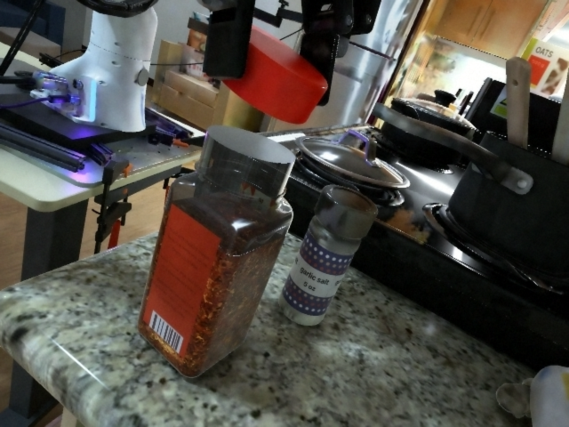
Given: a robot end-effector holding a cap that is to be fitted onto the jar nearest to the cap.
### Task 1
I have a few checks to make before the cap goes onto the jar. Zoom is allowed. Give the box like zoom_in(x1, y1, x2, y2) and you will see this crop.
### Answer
zoom_in(130, 10, 330, 210)
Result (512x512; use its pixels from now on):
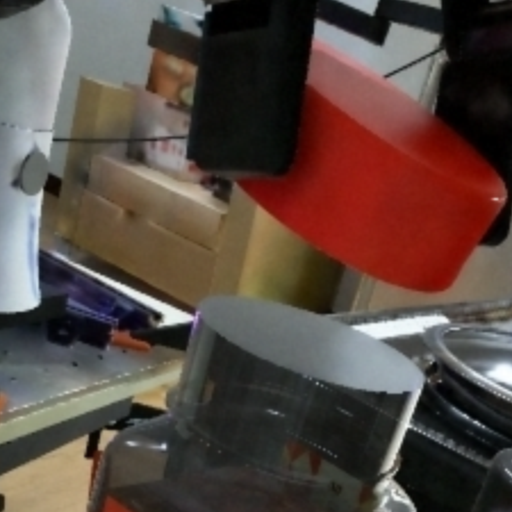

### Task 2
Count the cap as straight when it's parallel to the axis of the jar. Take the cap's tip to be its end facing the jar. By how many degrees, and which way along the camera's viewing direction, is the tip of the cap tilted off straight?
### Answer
9° away from the camera

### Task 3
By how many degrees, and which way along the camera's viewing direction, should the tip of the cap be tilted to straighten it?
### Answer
9° toward the camera

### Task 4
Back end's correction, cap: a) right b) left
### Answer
b

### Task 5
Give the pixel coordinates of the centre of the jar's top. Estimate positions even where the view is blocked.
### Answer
[314, 340]

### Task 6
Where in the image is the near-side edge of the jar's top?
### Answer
[304, 374]

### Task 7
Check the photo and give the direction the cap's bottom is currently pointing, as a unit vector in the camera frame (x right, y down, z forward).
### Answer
[-0.52, 0.70, 0.49]

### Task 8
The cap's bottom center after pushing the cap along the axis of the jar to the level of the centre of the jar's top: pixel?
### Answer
[297, 335]
